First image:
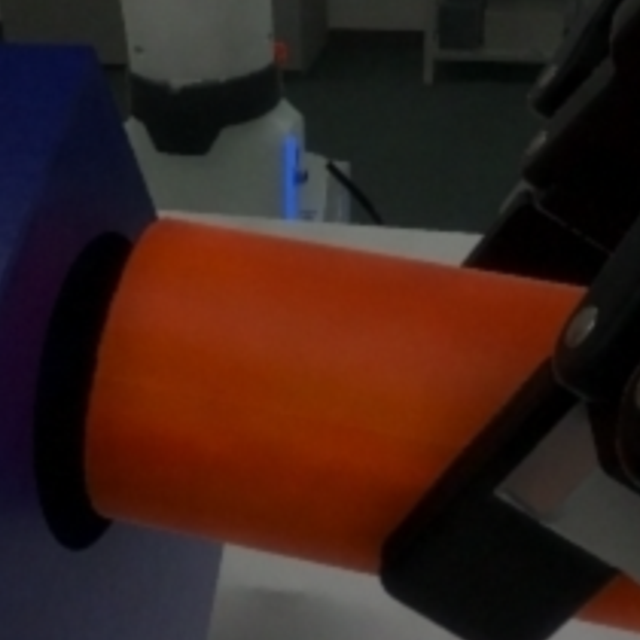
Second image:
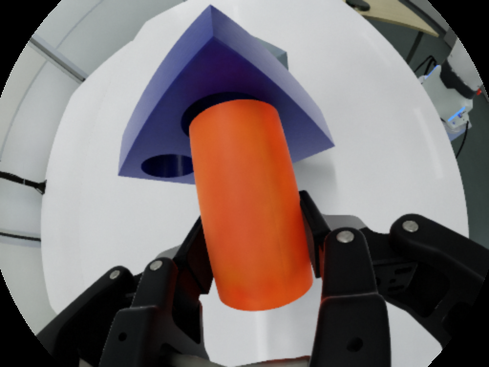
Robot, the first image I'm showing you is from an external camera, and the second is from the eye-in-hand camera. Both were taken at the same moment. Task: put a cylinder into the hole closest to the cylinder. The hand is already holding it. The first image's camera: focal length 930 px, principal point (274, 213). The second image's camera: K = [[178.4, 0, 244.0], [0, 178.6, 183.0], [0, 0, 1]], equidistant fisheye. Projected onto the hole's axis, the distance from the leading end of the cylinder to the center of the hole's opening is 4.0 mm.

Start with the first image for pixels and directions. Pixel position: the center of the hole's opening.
(103, 386)
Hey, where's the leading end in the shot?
(139, 363)
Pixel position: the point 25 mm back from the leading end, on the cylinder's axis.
(299, 394)
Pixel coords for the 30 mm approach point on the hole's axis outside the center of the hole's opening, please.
(301, 403)
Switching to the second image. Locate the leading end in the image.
(234, 125)
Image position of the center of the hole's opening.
(225, 123)
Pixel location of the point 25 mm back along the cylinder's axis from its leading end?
(243, 172)
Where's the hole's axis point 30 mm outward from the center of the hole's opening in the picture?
(232, 176)
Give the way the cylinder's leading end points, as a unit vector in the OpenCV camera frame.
[-0.19, -0.97, 0.14]
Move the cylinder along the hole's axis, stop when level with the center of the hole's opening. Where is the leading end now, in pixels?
(233, 119)
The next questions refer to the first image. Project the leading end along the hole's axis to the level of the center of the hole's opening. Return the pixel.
(113, 361)
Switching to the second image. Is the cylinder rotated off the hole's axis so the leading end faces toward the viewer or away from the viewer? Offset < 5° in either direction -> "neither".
toward
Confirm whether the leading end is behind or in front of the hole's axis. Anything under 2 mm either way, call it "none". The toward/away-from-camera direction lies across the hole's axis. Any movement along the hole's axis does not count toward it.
in front
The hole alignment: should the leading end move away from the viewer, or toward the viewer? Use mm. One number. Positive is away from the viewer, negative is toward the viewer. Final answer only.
2.4
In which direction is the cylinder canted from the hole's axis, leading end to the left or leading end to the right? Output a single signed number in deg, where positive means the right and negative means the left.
-1.9
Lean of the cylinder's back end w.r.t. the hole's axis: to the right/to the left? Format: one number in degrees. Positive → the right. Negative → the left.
1.9
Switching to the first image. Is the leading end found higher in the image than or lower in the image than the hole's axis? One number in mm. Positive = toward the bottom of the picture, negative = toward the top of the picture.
-3.9
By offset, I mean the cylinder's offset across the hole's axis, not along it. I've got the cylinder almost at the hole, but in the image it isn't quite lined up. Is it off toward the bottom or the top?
top
